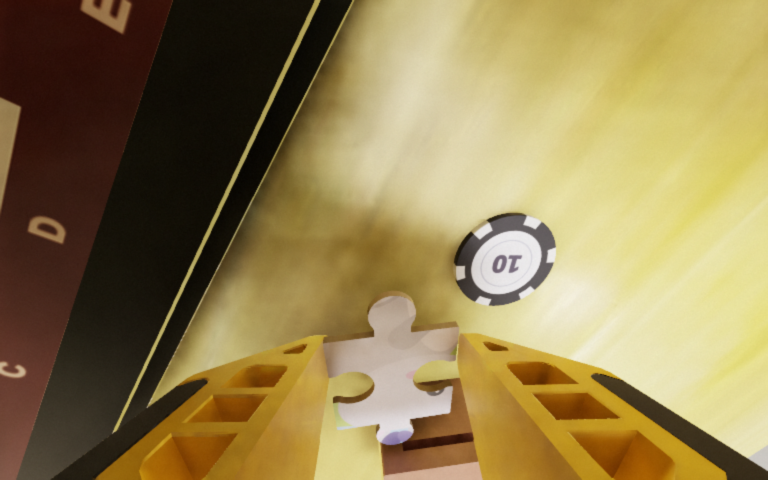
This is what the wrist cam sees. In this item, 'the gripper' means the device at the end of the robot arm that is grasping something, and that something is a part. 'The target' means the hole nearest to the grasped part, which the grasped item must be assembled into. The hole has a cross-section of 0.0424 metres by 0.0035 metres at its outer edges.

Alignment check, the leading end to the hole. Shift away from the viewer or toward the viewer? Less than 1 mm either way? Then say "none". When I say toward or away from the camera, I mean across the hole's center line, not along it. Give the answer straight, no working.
away
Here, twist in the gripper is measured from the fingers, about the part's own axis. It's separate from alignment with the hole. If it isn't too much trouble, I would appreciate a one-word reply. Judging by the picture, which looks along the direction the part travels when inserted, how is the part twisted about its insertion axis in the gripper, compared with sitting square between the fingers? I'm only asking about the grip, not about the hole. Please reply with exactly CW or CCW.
CCW
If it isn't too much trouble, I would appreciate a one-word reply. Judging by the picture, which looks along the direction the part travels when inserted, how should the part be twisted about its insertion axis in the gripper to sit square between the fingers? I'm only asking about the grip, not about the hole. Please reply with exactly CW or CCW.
CW
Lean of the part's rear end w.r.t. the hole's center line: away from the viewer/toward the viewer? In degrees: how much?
1 deg toward
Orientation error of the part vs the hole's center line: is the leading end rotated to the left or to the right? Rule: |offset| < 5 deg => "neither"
neither
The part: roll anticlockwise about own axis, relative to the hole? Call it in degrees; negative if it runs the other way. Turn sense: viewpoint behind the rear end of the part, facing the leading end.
1
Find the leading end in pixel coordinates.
(394, 441)
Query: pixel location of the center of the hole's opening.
(455, 439)
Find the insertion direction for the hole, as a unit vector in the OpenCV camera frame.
[0.03, 0.90, 0.43]
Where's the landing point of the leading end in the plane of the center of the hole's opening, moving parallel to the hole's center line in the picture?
(394, 445)
